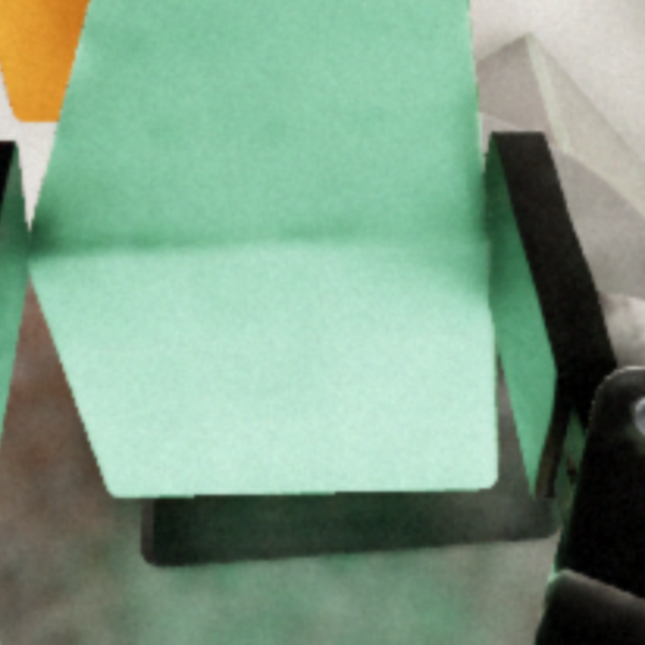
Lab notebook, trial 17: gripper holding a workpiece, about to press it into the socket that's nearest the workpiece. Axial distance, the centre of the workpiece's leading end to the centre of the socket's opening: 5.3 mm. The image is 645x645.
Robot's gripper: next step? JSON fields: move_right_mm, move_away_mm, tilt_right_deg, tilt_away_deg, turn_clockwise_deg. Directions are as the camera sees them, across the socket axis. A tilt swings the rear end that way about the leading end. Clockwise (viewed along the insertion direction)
{"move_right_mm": 4.8, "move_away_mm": -3.6, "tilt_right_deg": 4, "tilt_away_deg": -1, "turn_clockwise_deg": -5}
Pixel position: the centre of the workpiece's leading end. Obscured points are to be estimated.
(306, 337)
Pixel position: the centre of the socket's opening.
(339, 371)
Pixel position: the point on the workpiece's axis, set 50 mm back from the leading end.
(259, 137)
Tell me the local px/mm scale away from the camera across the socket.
5.4
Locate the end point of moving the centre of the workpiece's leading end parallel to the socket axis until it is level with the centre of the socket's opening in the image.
(308, 355)
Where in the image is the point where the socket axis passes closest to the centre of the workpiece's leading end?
(337, 353)
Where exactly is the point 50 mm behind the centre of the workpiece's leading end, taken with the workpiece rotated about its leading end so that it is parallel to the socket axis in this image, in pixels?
(284, 136)
